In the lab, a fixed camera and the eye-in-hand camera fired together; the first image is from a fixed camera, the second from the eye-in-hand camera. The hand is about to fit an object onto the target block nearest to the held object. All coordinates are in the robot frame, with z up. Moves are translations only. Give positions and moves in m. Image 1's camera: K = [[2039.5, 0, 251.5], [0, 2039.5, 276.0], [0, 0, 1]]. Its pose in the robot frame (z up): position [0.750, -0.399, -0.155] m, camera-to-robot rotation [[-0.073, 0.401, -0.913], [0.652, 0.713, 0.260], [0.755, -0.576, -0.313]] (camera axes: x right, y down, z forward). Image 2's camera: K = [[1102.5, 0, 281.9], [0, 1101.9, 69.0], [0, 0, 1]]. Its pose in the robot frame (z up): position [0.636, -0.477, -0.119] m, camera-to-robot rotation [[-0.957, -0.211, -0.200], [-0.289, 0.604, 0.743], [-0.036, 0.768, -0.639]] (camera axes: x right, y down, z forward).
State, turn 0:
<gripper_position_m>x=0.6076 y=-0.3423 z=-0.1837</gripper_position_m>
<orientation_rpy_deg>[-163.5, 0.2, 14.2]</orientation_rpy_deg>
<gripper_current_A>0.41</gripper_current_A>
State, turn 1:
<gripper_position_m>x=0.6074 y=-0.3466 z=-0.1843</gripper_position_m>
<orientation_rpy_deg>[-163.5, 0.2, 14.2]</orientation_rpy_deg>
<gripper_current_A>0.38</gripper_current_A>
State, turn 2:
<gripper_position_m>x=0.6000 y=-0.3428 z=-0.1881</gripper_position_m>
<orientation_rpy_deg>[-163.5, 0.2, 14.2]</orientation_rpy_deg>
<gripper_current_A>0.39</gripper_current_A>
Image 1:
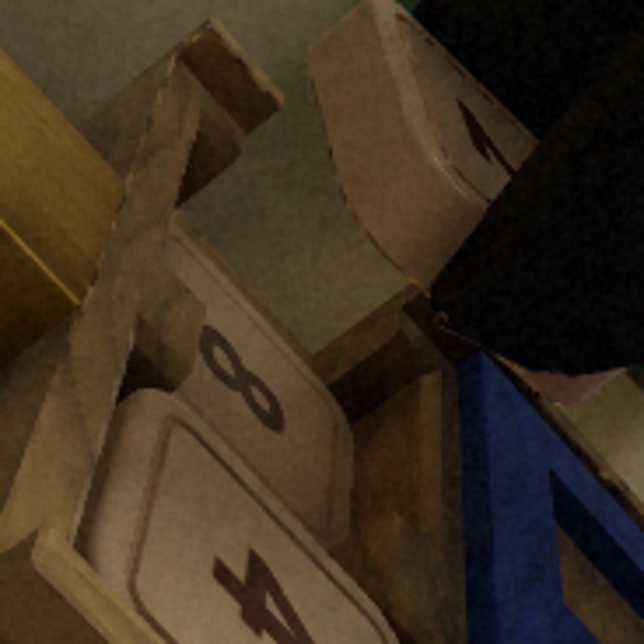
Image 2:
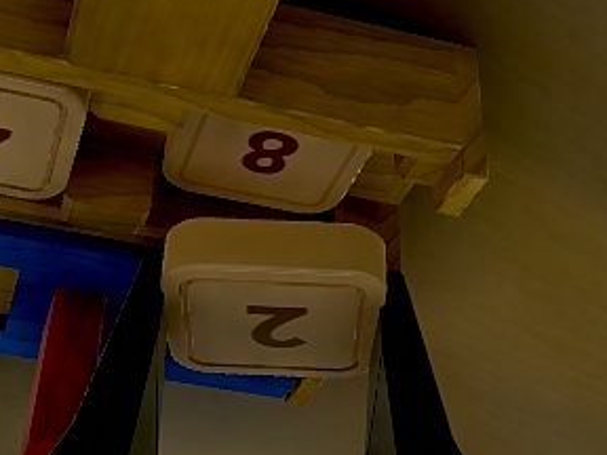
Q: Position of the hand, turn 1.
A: x=0.6074 y=-0.3466 z=-0.1843

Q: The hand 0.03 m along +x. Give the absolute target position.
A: x=0.6300 y=-0.3428 z=-0.1881
